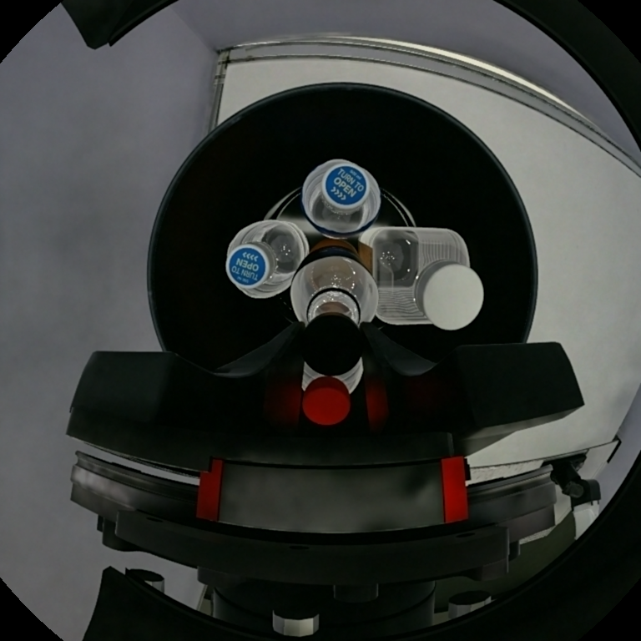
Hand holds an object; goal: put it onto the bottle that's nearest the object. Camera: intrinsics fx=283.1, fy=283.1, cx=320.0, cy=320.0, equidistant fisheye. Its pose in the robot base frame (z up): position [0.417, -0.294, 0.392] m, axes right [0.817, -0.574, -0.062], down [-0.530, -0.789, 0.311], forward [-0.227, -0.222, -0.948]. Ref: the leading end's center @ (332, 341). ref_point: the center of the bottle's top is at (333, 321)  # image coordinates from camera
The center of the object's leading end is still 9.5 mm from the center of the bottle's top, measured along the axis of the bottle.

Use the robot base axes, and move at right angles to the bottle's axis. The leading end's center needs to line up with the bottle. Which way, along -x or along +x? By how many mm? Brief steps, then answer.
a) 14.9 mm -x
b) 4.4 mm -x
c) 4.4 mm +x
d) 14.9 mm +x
Move right ≈ -0.2 mm, along [0.79, -0.61, 0.00]
Move to the far side ≈ -7.5 mm, along [-0.61, -0.79, 0.00]
x: -0.2 × 0.79 + -7.5 × -0.61 = 4.4 mm
Final answer: c
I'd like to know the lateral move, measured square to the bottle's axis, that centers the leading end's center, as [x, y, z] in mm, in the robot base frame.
[4.4, 6.1, 0.0]
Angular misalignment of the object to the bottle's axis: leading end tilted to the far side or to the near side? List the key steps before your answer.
Leading end at (332, 341)
10 mm back along its center line: (331, 346)
If it were straight, that would be at (331, 349)
The difference has a component of 3.2 px to the near side
At about 1.95 px/mm, that's 3.2 / 1.95 = 1.6 mm
Its rear end leans asin(1.6 / 10) = 9° that way, so its leading end points to the far side
Final answer: Far side
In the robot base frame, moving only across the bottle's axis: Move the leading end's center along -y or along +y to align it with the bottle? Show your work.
Move right ≈ -0.2 mm, along [0.79, -0.61, 0.00]
Move to the far side ≈ -7.5 mm, along [-0.61, -0.79, 0.00]
y: -0.2 × -0.61 + -7.5 × -0.79 = 6.0 mm
Final answer: +y
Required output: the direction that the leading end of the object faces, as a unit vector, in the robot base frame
[-0.09, -0.14, -0.99]
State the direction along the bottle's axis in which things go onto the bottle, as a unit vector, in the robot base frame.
[0.00, 0.00, -1.00]
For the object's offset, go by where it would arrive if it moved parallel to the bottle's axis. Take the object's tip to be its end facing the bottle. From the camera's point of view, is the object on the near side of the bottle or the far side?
The far side.
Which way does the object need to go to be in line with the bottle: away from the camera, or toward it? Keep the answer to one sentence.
It needs to go toward the camera.
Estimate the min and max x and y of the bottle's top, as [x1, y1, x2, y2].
[309, 298, 356, 343]
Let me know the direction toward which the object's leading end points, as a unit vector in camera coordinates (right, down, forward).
[0.06, -0.15, 0.99]
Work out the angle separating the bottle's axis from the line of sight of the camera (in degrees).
18°
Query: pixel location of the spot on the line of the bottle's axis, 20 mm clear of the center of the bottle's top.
(332, 335)
